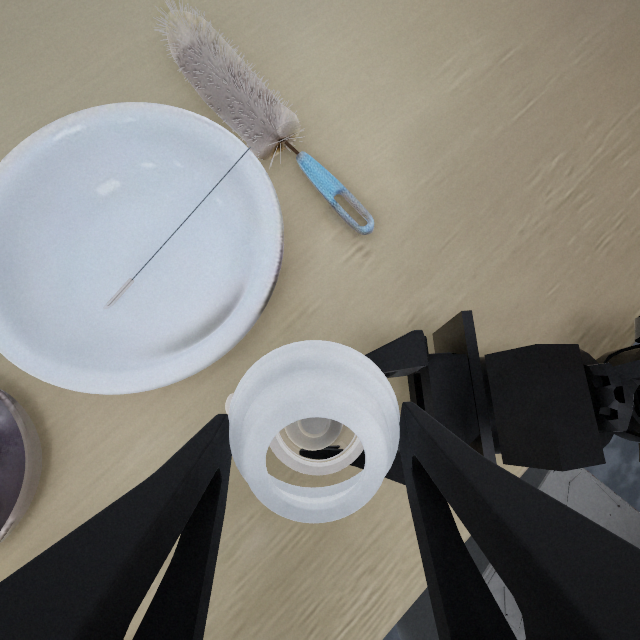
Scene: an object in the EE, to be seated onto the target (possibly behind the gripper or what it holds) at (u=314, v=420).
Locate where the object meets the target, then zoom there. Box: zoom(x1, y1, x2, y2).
zoom(170, 260, 460, 550)
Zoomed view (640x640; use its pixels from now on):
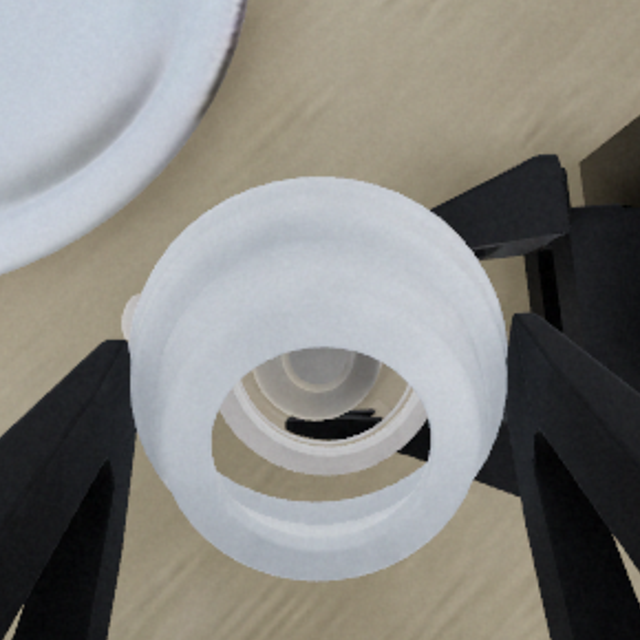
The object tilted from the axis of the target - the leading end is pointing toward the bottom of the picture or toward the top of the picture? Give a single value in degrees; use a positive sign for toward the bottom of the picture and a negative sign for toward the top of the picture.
-25
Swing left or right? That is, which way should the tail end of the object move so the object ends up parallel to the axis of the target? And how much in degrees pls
0°
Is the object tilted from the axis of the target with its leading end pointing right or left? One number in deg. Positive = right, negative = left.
0
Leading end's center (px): [318, 354]
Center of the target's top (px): [318, 354]
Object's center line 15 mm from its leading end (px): [320, 411]
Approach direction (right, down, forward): [-0.03, 0.23, 0.97]
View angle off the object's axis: 27°
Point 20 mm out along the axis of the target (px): [321, 357]
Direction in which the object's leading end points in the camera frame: [-0.03, -0.20, 0.98]
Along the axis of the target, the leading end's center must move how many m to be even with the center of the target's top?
Unclear from nearly end-on: about 0.0110 to 0.0260 m. A side view would help.
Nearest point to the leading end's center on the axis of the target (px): [321, 358]
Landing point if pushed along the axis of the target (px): [316, 351]
